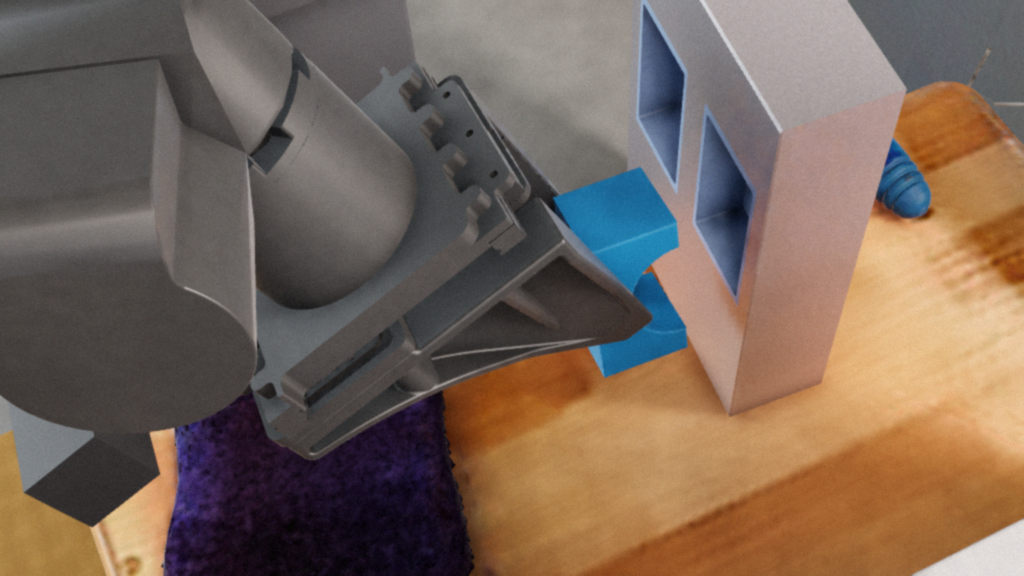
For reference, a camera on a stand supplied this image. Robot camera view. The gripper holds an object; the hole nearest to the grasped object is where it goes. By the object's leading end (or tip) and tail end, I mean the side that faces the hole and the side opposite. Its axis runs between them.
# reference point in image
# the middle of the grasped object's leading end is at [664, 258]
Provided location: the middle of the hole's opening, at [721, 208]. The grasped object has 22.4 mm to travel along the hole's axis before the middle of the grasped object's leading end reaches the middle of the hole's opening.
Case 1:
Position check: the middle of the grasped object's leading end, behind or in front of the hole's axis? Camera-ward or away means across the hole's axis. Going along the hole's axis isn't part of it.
Behind
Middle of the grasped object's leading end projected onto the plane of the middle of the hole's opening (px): [726, 237]
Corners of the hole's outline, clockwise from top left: [706, 113], [752, 193], [735, 297], [695, 222]
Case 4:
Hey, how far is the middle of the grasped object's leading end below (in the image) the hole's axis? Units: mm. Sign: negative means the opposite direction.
9.3
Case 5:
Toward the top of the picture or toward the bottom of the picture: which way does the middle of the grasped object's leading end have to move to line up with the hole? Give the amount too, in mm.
9.3 mm up
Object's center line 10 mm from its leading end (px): [636, 268]
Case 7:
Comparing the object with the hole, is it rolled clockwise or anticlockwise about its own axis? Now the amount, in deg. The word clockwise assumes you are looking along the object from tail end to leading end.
14° anticlockwise
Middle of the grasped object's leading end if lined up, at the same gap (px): [659, 230]
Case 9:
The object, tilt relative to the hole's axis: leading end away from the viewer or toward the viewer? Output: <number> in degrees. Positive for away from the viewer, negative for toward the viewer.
-1
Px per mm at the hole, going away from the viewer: 0.9
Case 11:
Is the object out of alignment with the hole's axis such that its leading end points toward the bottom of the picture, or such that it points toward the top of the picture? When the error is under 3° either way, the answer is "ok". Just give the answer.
ok
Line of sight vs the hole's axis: 73°
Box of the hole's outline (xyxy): [695, 113, 752, 297]
